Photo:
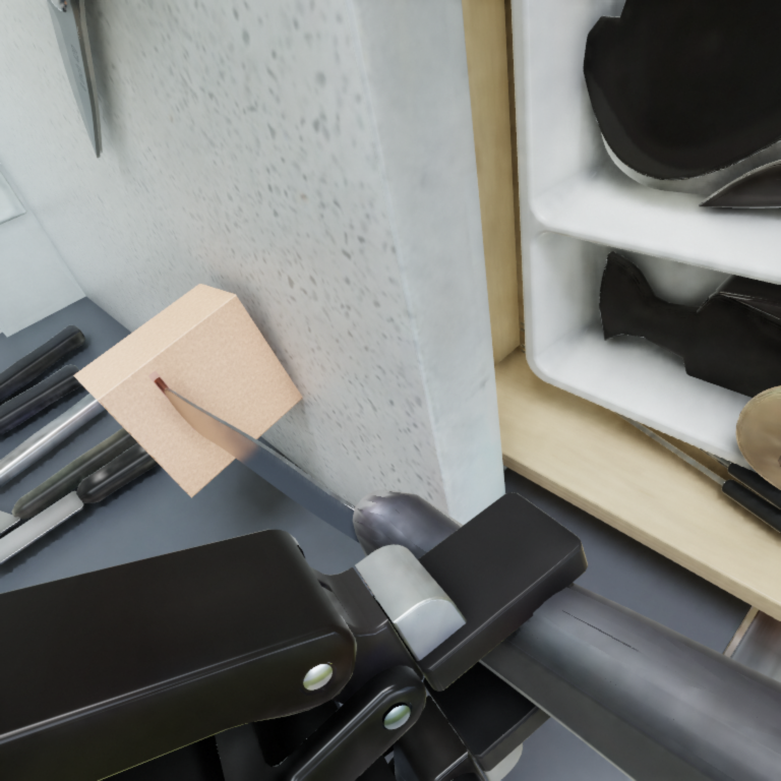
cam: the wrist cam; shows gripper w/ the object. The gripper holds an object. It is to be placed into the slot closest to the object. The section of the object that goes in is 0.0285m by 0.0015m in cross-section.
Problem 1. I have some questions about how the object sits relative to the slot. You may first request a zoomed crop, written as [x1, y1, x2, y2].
[110, 330, 300, 520]
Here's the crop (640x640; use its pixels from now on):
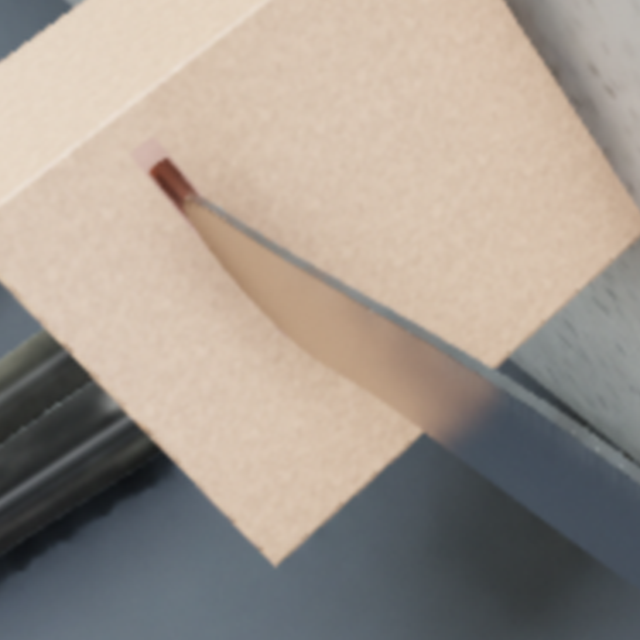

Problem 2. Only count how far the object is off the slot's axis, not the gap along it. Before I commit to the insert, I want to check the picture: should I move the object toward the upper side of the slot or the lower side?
Move it toward the upper side in the picture.

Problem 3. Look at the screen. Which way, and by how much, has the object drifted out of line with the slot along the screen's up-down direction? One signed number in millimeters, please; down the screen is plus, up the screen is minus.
+1 mm

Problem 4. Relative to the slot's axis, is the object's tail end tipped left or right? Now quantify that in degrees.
left, 1.1 degrees

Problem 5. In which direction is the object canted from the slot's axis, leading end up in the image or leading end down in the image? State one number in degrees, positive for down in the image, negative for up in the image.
+4.1

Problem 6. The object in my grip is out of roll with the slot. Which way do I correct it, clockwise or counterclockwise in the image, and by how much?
Counterclockwise, by 3.2°.

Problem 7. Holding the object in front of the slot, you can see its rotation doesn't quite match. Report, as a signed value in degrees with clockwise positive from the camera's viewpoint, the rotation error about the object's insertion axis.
+3.2 degrees

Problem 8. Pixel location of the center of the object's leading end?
(216, 251)

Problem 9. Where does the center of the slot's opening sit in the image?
(222, 241)

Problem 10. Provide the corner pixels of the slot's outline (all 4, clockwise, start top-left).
(146, 171), (166, 156), (292, 306), (274, 322)

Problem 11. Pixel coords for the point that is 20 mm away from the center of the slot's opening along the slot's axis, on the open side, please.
(276, 282)

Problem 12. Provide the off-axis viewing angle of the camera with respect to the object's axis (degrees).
22.6 degrees

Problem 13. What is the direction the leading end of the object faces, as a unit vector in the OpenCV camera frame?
[-0.63, -0.20, 0.75]

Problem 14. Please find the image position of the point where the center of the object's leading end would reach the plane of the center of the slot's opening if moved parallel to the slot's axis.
(215, 250)

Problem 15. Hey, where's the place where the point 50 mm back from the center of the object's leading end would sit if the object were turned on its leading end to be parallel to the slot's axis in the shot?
(365, 365)
